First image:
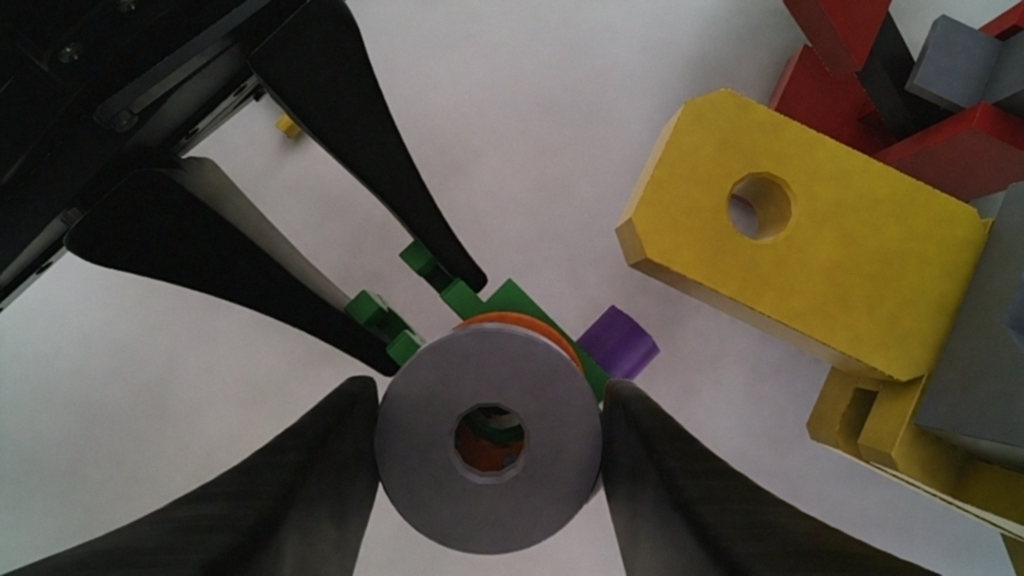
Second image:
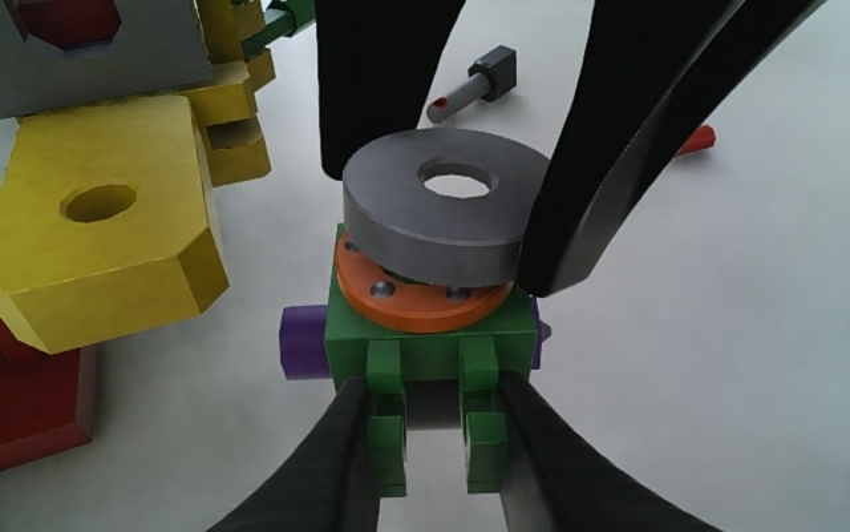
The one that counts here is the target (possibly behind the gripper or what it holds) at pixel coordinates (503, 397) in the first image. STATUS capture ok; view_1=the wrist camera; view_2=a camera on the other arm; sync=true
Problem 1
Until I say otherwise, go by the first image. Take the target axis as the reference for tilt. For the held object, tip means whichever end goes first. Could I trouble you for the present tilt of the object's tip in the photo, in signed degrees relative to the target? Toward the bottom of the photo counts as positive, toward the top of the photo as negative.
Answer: -8°
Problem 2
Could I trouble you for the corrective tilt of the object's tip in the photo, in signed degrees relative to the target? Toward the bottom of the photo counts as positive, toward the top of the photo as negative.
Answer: +8°
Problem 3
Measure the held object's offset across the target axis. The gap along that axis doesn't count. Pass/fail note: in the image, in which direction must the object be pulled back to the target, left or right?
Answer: Right
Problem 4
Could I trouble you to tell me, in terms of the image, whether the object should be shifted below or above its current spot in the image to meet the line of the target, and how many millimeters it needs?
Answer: Above, 6.1 mm
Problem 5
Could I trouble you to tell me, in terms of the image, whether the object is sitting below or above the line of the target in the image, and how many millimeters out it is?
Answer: Below, 6.1 mm
